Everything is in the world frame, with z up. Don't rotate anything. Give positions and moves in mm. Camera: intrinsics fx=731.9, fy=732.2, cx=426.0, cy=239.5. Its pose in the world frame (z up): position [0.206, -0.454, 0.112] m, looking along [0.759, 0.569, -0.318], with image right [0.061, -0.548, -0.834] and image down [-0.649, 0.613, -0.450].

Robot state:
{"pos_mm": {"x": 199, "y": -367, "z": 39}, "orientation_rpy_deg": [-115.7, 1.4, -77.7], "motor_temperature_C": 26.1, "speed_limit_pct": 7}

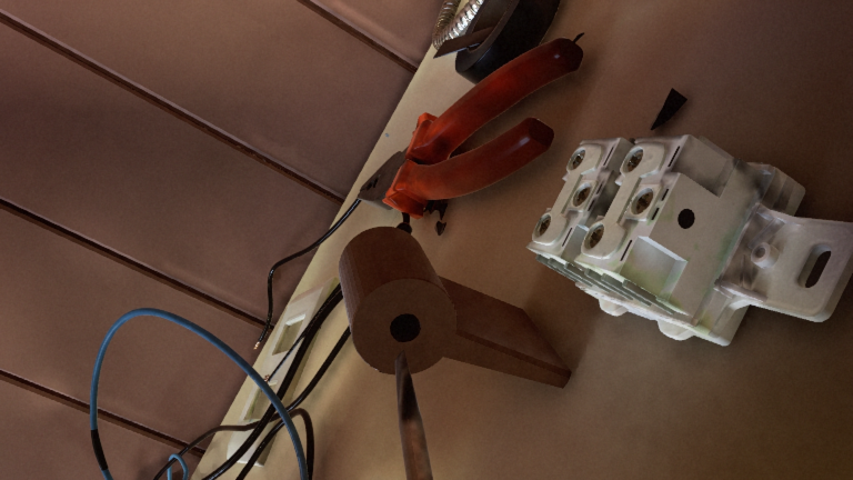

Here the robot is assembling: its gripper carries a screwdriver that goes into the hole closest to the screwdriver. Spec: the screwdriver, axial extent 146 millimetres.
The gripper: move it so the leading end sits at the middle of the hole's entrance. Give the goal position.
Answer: {"x": 220, "y": -355, "z": 32}
